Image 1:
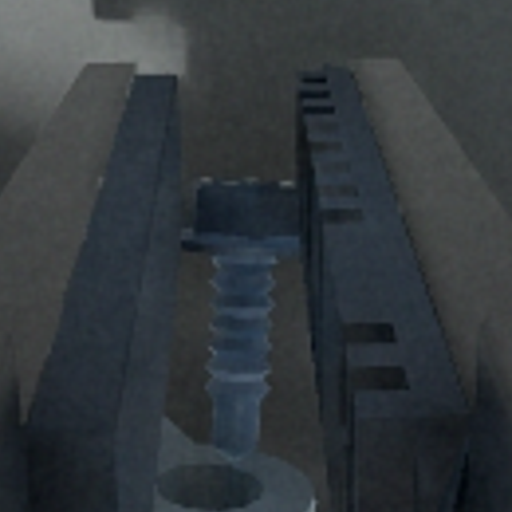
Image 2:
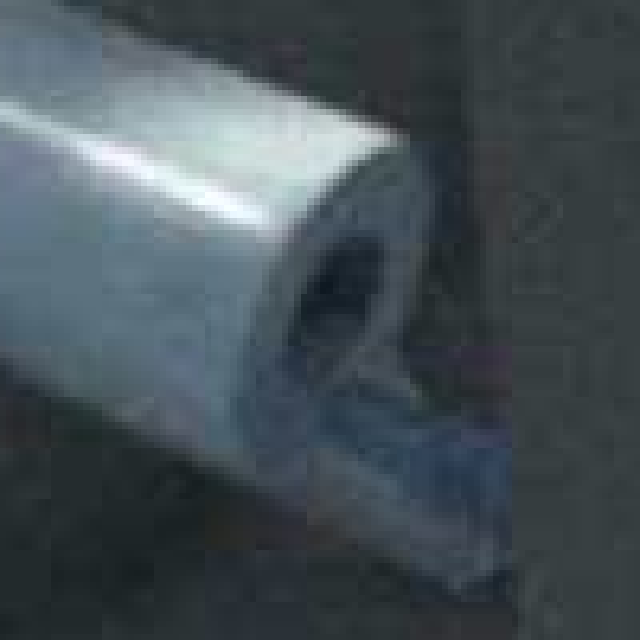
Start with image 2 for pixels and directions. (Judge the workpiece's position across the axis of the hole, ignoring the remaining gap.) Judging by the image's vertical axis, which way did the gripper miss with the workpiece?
Down
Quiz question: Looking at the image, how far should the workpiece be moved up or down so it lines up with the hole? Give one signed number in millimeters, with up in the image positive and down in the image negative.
+3.7 mm
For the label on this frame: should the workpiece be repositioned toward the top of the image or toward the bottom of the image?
Top
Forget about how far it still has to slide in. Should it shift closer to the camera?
Yes
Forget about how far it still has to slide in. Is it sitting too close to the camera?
No
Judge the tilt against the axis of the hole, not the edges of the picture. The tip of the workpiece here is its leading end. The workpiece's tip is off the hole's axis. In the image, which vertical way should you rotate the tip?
Down
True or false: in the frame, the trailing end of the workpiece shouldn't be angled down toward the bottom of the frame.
True
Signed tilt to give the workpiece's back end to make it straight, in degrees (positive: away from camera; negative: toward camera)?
-7.3°
